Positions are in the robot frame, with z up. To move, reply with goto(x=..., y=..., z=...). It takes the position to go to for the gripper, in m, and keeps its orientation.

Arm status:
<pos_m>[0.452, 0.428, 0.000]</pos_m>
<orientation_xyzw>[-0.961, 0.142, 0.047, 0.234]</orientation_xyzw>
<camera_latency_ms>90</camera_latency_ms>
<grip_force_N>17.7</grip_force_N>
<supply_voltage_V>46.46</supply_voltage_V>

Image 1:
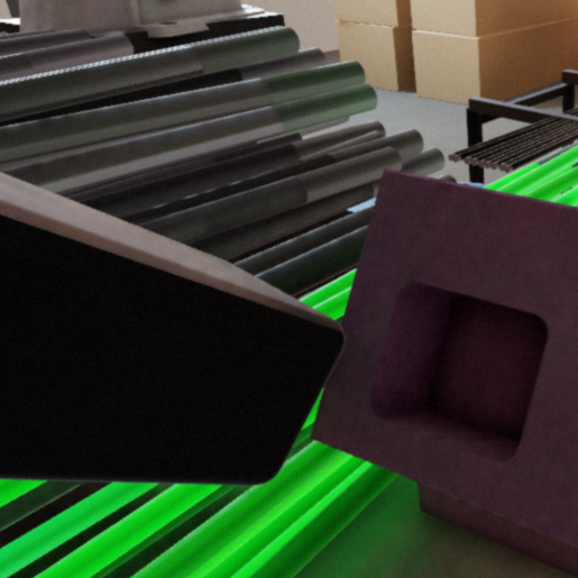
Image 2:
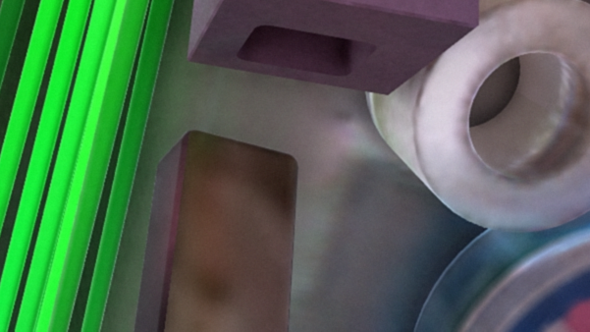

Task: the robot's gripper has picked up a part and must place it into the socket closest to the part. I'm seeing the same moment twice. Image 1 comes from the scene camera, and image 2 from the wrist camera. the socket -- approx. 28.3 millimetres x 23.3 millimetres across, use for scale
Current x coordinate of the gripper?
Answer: 0.452

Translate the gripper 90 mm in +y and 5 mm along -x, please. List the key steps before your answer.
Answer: Now at [0.452, 0.428, 0.000]
Move by [-0.005, 0.090, 0.000]
x: 0.452 - 0.005 = 0.447
y: 0.428 + 0.090 = 0.518
z: 0.000 + 0.000 = 0.000
Answer: goto(x=0.447, y=0.518, z=0.000)
